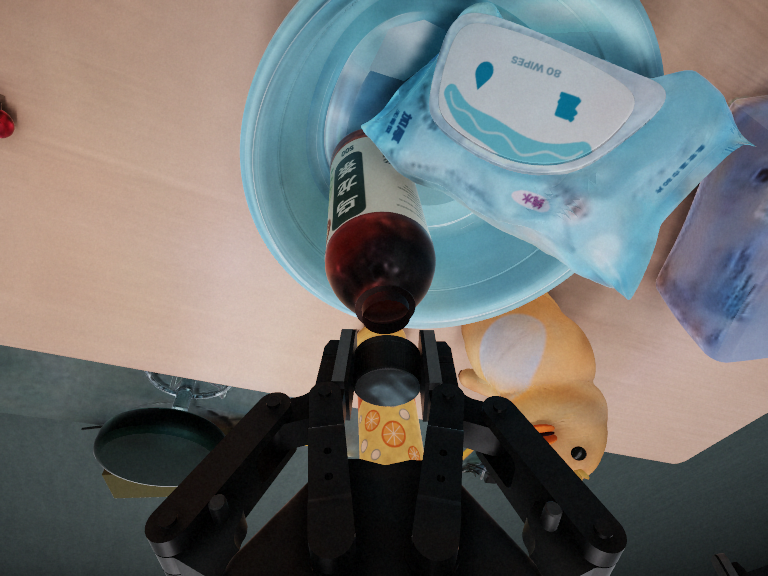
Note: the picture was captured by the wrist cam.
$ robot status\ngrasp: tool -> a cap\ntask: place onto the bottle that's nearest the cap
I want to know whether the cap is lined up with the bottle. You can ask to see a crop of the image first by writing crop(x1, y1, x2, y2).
crop(310, 270, 470, 430)
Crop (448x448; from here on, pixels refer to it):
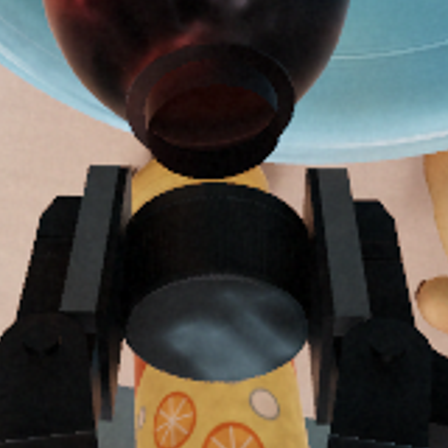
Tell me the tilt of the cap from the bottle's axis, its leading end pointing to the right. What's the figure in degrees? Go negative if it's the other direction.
5
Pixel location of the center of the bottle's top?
(211, 108)
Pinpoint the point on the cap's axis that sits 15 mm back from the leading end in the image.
(215, 318)
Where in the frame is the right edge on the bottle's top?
(296, 98)
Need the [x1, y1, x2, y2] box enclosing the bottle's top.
[125, 43, 295, 167]
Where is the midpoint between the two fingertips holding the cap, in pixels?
(217, 232)
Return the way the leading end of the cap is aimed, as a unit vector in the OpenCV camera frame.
[0.02, -0.67, 0.75]
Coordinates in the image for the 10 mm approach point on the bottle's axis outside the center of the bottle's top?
(215, 146)
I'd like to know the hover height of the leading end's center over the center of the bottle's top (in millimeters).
33.7 mm
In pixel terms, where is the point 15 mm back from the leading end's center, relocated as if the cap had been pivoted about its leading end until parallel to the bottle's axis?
(224, 318)
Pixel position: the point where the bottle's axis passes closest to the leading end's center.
(227, 249)
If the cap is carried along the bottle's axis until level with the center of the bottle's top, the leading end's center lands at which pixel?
(201, 102)
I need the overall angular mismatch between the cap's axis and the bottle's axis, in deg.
5 degrees
